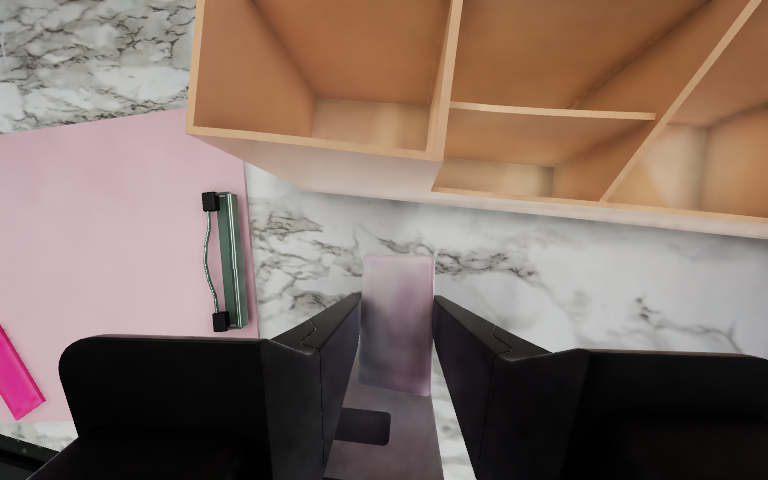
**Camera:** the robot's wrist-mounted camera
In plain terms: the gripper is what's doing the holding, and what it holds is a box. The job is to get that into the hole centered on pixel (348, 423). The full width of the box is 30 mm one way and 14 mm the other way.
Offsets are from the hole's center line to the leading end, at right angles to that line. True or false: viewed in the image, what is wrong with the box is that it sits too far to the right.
True
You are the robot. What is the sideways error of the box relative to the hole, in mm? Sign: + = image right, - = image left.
+18.3 mm
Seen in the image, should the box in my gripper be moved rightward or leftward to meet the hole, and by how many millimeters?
Leftward, 18.3 mm
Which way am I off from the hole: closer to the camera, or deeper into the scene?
Deeper into the scene.
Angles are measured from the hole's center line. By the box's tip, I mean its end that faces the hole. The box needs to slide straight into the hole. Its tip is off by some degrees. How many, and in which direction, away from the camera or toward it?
6 degrees, toward the camera.
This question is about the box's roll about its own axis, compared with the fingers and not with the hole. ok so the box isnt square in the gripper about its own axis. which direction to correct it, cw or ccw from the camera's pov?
ccw
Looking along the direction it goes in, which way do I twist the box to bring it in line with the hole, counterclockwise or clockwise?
Twist it 10° counterclockwise.
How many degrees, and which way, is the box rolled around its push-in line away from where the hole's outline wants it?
10° clockwise.
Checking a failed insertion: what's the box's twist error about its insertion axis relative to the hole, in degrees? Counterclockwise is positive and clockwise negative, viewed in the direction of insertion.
-10°
